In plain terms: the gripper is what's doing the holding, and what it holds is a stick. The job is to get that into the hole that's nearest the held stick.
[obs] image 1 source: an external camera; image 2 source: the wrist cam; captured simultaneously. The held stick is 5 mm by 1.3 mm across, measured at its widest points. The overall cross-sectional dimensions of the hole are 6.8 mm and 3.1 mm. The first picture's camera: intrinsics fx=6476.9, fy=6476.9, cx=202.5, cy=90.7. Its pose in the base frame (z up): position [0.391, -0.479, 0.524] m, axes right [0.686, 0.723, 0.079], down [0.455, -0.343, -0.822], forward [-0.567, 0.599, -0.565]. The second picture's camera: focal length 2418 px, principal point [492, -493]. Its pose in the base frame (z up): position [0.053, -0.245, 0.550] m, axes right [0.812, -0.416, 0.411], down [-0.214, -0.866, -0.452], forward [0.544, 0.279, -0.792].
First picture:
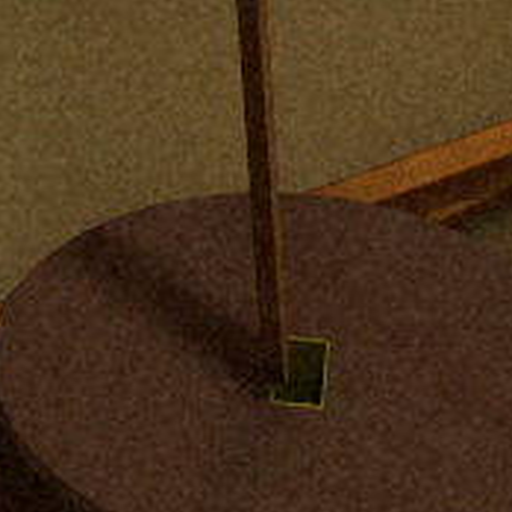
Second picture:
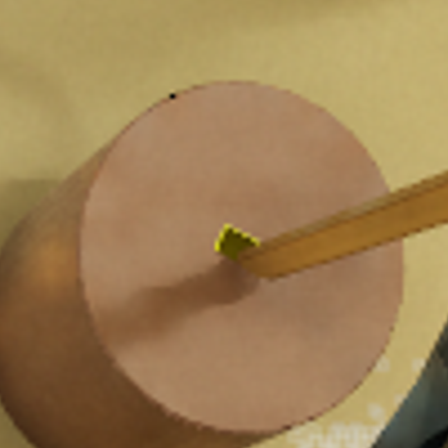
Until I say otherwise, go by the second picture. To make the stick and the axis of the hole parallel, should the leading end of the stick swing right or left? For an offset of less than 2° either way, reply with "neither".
left

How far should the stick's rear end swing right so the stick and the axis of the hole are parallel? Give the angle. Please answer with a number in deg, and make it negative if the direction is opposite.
5

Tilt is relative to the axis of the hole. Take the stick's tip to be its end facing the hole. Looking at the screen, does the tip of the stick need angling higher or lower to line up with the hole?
Lower

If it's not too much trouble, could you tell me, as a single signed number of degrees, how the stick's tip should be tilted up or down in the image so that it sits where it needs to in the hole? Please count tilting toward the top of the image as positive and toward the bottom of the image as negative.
-7°

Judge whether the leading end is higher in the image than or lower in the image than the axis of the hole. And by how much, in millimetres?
lower, 2 mm
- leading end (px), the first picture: [277, 377]
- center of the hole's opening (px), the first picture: [300, 371]
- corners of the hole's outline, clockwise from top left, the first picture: [279, 337], [327, 343], [321, 405], [273, 400]
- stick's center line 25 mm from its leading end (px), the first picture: [254, 47]
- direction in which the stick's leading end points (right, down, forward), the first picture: [0.06, 0.85, 0.52]
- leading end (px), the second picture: [252, 266]
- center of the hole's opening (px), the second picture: [246, 251]
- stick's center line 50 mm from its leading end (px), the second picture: [372, 224]
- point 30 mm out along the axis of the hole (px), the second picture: [338, 193]
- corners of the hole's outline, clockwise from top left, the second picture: [226, 226], [276, 252], [267, 276], [216, 250]
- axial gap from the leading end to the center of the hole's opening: 0 mm
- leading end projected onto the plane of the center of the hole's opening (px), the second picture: [251, 267]
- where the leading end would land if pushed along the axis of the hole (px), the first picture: [277, 381]
